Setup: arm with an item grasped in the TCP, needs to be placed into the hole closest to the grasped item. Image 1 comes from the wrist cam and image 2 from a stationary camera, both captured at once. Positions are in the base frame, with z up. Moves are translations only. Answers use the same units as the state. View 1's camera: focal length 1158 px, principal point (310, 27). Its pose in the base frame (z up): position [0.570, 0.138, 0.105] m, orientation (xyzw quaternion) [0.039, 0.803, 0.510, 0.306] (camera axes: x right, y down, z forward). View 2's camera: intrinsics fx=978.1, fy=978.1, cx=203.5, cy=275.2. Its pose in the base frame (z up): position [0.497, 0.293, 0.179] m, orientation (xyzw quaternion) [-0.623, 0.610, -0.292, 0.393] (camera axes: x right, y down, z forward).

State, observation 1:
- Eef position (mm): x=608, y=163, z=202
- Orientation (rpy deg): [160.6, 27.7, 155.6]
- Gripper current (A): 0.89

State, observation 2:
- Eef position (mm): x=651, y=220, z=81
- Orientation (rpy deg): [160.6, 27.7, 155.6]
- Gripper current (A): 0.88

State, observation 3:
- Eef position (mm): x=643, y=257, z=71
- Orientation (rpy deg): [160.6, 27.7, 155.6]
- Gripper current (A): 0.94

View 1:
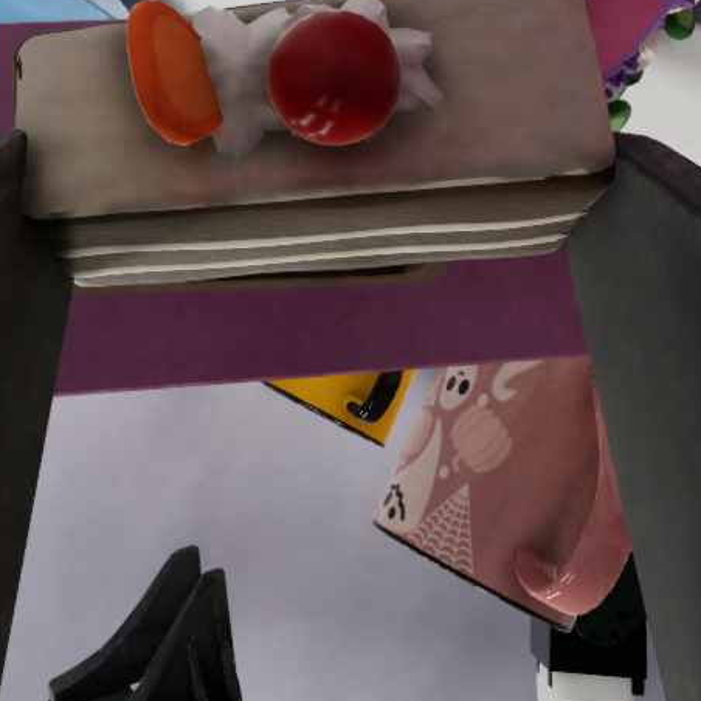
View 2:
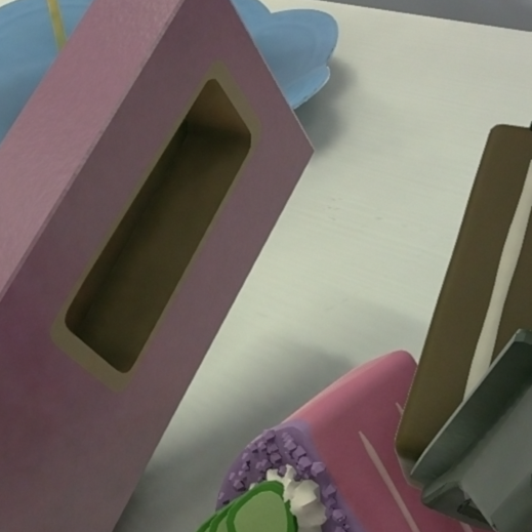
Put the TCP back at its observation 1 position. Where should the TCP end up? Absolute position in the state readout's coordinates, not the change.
x=608, y=163, z=202
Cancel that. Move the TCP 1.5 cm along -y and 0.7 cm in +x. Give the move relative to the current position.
x=7, y=-15, z=0
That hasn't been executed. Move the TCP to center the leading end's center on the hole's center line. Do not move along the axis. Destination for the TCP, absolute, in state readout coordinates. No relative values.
x=646, y=255, z=68
